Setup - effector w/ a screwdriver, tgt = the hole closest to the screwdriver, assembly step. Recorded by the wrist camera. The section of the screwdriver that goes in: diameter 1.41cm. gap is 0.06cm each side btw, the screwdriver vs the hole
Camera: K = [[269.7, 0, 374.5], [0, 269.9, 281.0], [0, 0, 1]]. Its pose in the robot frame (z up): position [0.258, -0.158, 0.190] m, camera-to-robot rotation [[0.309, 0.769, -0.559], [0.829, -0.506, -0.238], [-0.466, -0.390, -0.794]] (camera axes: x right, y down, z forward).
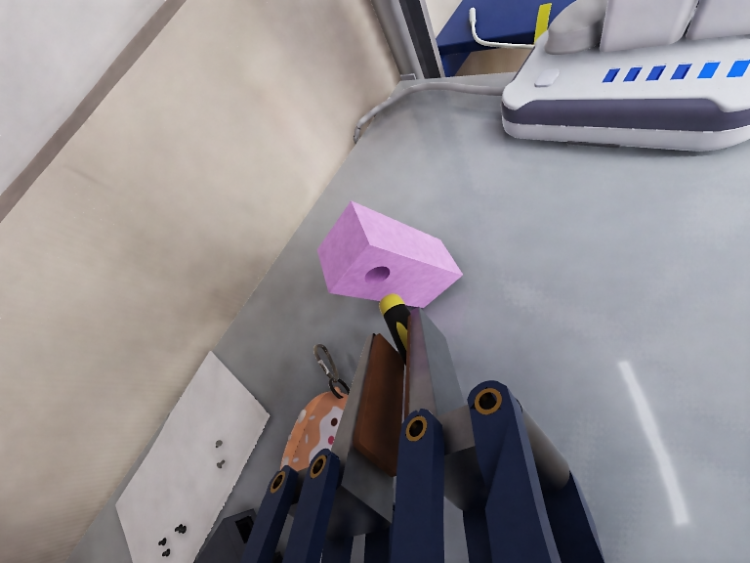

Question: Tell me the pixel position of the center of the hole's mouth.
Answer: (377, 275)
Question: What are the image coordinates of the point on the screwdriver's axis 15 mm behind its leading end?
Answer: (399, 320)
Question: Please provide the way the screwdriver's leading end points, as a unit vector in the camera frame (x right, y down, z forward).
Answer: [-0.42, -0.74, 0.52]
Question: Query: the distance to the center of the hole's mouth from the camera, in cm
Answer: 15.4 cm
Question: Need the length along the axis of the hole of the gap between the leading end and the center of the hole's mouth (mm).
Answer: 14.2
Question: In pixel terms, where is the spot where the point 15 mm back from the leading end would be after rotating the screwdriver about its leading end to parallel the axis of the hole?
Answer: (396, 321)
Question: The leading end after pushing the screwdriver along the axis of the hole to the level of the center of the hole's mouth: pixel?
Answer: (379, 278)
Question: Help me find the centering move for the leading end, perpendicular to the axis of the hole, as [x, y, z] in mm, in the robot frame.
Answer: [0.0, 0.8, 3.5]
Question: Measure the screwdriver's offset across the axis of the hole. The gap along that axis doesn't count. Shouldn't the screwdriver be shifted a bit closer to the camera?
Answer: Yes
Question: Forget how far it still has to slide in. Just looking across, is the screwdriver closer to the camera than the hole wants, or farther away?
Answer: farther away
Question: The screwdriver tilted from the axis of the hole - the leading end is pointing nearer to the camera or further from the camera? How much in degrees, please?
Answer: 2.5° nearer
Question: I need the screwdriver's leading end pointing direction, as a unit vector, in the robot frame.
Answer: [-0.99, -0.09, 0.07]
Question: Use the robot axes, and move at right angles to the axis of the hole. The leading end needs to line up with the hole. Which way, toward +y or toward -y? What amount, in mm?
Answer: 0.8 mm +y
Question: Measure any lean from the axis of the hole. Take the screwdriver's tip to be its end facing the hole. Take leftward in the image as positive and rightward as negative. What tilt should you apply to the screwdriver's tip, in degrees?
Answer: -6.2°
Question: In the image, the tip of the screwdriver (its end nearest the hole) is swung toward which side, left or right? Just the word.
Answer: left
